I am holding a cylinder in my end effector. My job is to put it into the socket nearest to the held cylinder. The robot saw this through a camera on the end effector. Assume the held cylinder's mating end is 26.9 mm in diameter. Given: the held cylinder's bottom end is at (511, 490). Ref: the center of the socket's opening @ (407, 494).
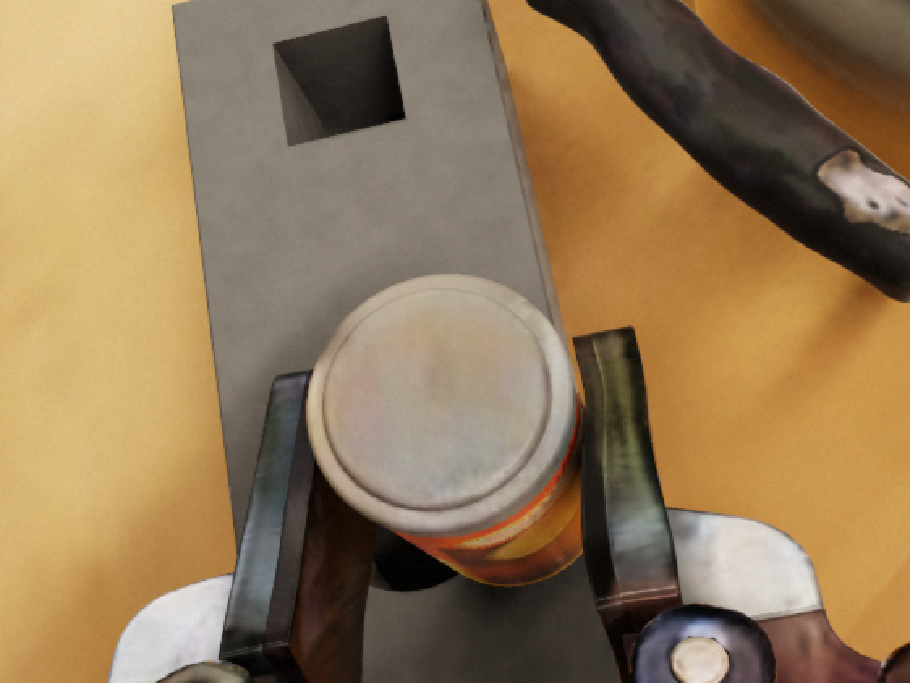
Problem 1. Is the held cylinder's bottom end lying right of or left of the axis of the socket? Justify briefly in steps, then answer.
Leading end at (511, 490), socket at (407, 494)
Gap along the axis ≈ 2.5 mm
Pushed straight in, it lands at (514, 493)
Its miss has a component of 107.1 px right
Scale that way ≈ 6.95 px/mm
Offset = 107.1 / 6.95 = 15.4 mm
=> Right
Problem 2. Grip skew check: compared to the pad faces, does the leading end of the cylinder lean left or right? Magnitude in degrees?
0 deg
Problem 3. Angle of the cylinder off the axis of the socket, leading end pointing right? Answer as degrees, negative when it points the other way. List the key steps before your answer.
Leading end at (511, 490)
50 mm back along its center line: (435, 395)
If it were straight, that would be at (439, 401)
The difference has a component of 4.4 px left
At about 9.97 px/mm, that's 4.4 / 9.97 = 0.4 mm
Its rear end leans asin(0.4 / 50) = 0° that way
=> 0
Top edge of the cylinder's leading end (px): (512, 397)
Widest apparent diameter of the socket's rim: 196 px
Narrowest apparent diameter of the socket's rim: 184 px
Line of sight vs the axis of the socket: 17 deg
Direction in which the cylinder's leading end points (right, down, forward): [0.12, 0.31, 0.94]
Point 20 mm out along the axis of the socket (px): (371, 466)
